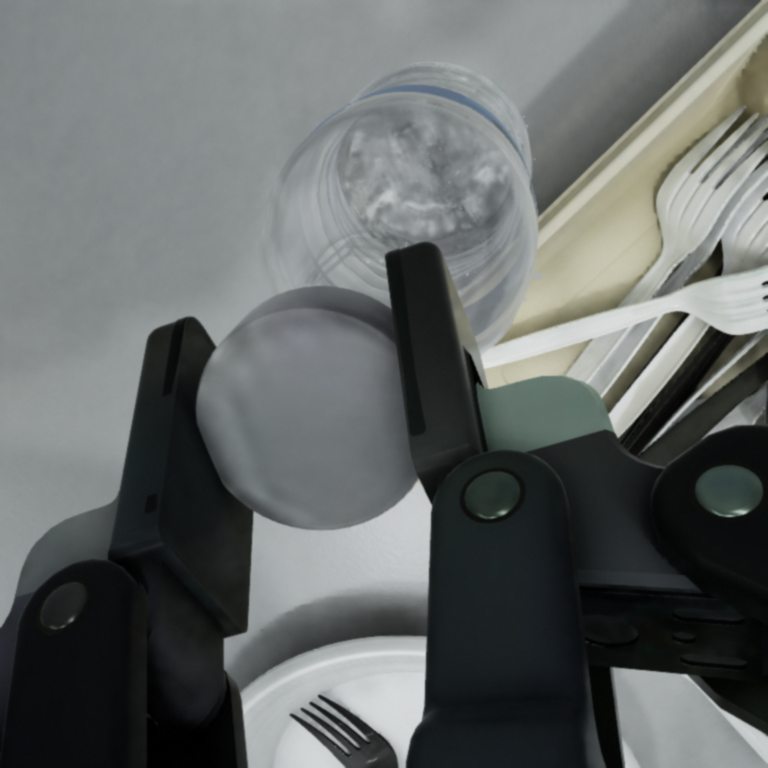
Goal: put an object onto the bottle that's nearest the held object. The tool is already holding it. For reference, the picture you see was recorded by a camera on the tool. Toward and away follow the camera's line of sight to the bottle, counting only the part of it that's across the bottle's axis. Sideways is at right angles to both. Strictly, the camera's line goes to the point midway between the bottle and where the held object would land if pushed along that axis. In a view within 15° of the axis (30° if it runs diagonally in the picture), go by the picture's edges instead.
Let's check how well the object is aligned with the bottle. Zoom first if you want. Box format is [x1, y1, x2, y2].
[100, 140, 540, 580]
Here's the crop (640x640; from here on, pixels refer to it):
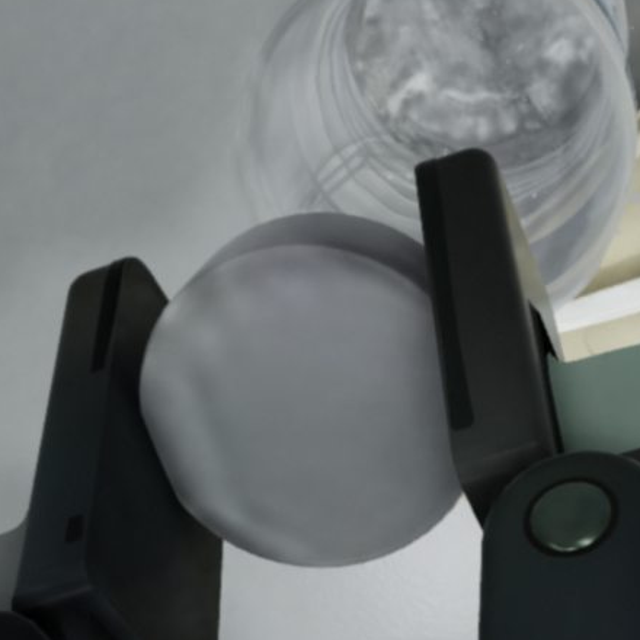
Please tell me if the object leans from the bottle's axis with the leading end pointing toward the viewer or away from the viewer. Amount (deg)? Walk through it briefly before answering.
If it were straight, the object would be seen about 25° from end-on
It's seen about 21° from end-on
Its back end leans 25 - 21 = 4° toward the viewer, so its leading end points away from the viewer
=> Away, 4 deg
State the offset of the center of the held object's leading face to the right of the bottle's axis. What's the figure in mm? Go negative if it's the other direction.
-1.5
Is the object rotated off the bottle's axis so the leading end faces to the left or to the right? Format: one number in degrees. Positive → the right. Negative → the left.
0
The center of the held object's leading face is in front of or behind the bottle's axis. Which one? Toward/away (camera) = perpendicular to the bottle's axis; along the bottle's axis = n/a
Behind
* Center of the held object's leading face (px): (330, 367)
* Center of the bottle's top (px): (392, 256)
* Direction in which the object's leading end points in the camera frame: [0.08, -0.32, 0.94]
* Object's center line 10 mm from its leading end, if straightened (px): (310, 412)
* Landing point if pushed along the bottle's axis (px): (376, 261)
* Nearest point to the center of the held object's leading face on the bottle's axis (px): (350, 361)
